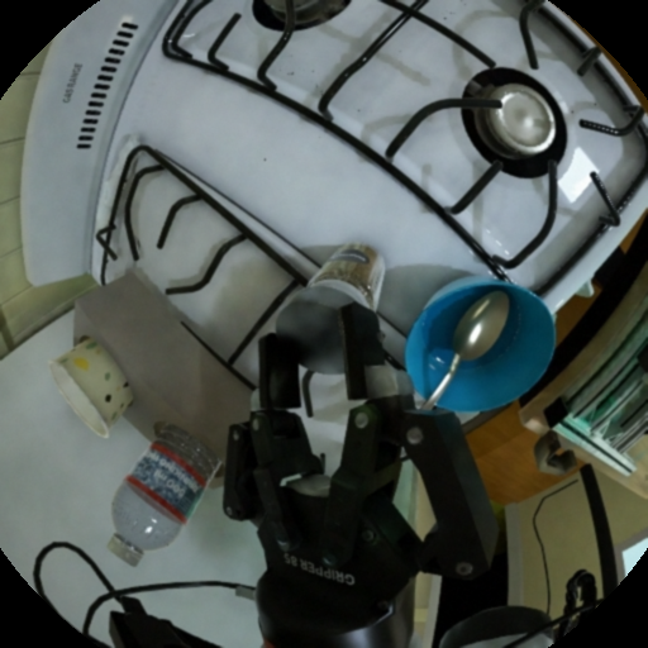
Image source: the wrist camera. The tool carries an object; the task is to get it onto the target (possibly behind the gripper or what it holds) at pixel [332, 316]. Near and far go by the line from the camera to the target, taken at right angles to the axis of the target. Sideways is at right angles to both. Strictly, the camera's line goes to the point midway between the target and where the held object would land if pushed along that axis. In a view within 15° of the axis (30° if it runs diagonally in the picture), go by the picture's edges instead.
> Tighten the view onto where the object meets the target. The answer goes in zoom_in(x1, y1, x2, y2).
zoom_in(270, 240, 400, 370)
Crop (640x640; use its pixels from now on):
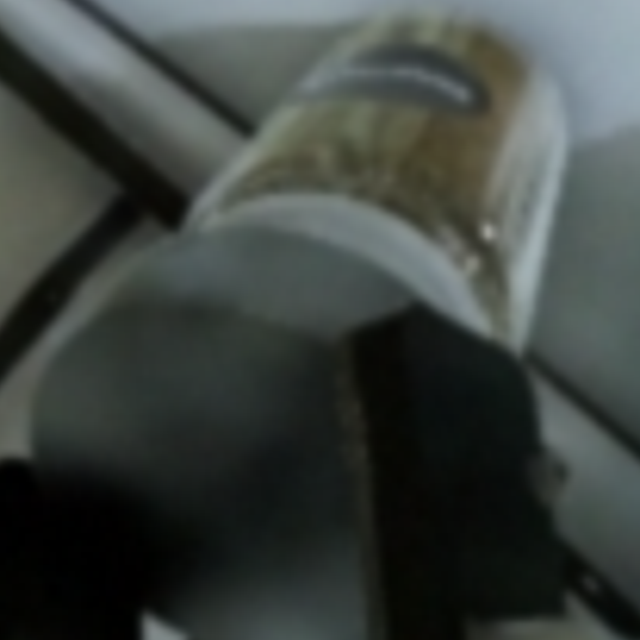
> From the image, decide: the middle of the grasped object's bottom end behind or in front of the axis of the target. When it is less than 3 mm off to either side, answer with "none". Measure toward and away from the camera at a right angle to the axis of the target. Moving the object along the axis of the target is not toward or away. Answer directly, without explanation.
none
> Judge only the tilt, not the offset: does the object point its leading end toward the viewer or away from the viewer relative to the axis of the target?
toward
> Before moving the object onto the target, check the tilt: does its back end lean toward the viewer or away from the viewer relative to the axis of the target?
away
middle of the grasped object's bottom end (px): (284, 417)
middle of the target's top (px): (309, 377)
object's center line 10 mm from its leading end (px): (252, 480)
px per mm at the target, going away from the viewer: 8.0
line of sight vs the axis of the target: 31°
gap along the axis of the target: 9 mm
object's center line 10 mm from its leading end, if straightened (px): (257, 468)
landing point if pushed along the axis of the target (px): (306, 375)
